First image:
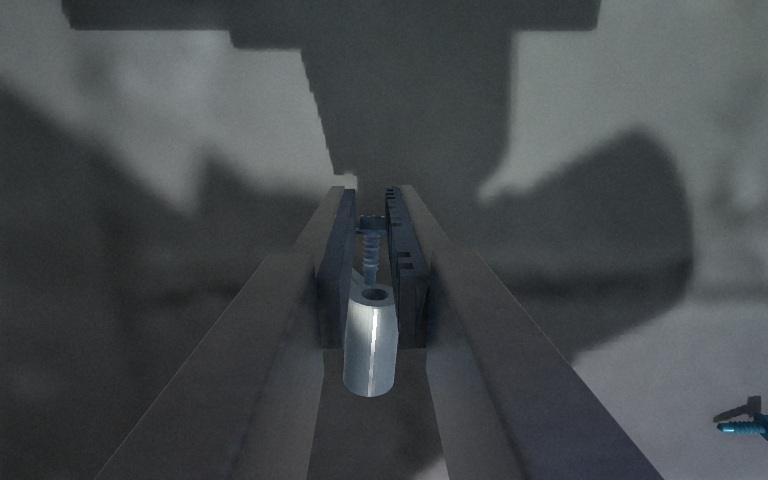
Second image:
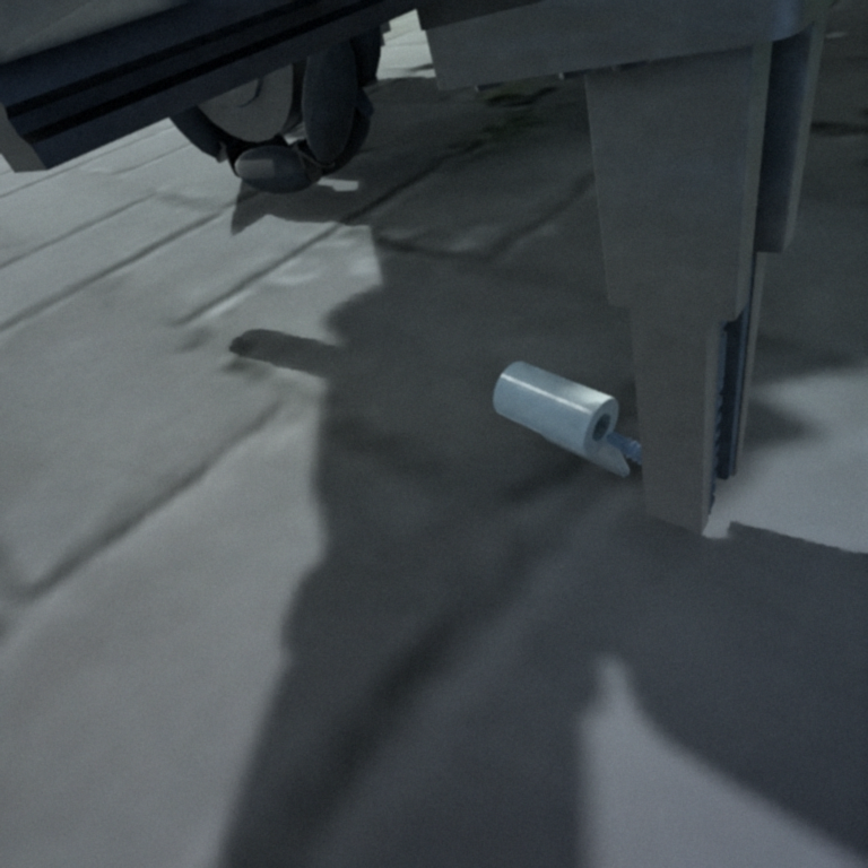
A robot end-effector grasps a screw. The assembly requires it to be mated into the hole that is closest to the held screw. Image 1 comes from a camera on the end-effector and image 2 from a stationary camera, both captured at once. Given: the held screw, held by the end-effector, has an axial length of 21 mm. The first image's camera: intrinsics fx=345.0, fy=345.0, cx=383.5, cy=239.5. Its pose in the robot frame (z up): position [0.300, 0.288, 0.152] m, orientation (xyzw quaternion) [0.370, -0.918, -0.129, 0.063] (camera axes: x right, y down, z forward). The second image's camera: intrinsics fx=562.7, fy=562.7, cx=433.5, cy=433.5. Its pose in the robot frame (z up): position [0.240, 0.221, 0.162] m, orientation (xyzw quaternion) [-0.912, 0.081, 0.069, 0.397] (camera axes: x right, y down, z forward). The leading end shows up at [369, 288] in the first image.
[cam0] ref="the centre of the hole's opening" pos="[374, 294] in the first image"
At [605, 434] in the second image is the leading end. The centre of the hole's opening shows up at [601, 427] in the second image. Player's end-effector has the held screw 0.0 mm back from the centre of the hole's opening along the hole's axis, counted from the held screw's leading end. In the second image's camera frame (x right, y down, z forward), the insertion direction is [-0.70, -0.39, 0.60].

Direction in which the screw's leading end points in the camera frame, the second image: [-0.73, -0.48, 0.49]
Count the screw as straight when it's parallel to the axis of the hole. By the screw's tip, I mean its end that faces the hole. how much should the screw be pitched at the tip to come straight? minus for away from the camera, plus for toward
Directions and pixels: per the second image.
-7°
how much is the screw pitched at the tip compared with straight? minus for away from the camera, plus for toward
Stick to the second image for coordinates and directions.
+7°
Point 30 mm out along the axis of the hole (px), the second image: [727, 481]
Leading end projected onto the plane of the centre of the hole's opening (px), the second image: [605, 434]
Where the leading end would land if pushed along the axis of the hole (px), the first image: [369, 288]
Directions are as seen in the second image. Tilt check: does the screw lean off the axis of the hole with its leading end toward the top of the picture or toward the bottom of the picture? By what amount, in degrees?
Up, 5°
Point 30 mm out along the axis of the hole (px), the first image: [382, 186]
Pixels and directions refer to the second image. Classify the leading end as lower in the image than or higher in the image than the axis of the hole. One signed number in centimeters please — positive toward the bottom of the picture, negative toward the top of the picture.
+0.13
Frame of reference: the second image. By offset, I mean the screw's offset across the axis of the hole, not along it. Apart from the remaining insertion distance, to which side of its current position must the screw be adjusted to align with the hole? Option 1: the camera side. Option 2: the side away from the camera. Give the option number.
1
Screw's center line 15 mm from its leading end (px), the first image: [371, 236]
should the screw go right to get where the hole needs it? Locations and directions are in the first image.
yes
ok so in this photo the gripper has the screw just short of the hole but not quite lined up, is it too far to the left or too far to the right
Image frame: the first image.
too far to the left
